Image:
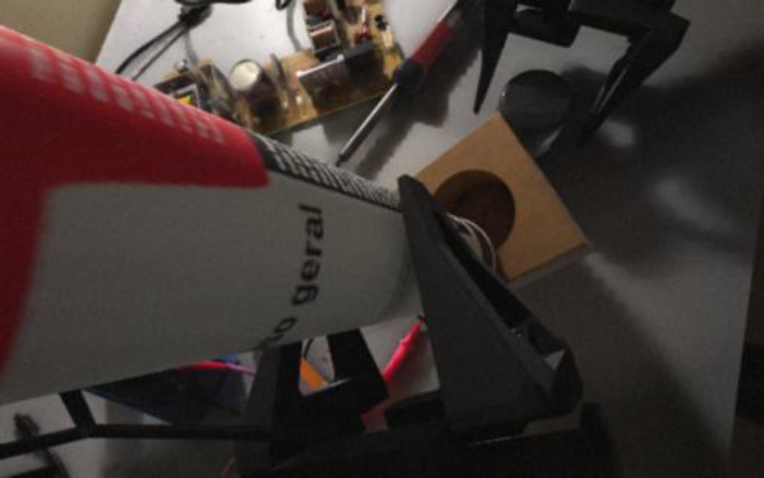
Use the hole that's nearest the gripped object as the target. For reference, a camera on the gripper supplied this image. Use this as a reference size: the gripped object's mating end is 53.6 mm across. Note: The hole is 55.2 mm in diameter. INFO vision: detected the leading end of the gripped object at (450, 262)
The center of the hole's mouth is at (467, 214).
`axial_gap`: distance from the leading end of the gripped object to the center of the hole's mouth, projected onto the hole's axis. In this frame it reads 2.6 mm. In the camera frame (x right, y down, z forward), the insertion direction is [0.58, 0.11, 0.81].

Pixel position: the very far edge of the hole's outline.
(428, 206)
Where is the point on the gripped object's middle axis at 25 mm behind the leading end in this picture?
(433, 261)
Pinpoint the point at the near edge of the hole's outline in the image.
(513, 224)
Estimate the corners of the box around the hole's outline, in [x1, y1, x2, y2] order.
[426, 169, 515, 261]
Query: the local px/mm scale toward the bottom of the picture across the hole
1.7
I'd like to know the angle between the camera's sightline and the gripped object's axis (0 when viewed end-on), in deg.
21 deg
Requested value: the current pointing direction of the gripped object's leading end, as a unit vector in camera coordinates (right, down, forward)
[0.53, 0.09, 0.84]
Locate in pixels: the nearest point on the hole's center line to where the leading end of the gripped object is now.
(465, 214)
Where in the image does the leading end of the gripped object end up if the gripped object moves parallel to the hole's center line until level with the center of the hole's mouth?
(452, 262)
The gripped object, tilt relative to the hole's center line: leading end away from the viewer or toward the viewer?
Away
